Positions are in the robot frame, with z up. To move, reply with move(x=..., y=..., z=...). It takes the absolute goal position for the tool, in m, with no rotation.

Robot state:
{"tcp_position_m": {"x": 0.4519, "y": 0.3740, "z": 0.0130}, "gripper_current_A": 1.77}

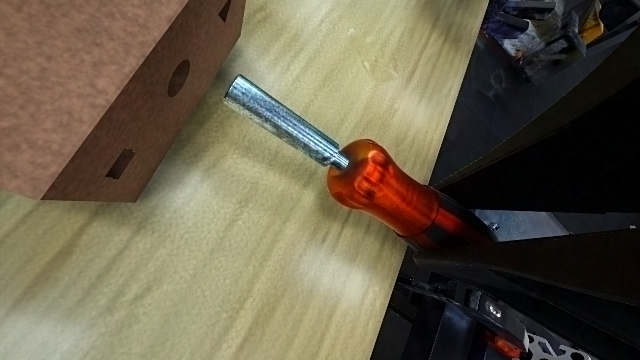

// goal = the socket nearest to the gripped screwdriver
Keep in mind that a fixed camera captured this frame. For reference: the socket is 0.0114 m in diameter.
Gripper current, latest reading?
1.77 A
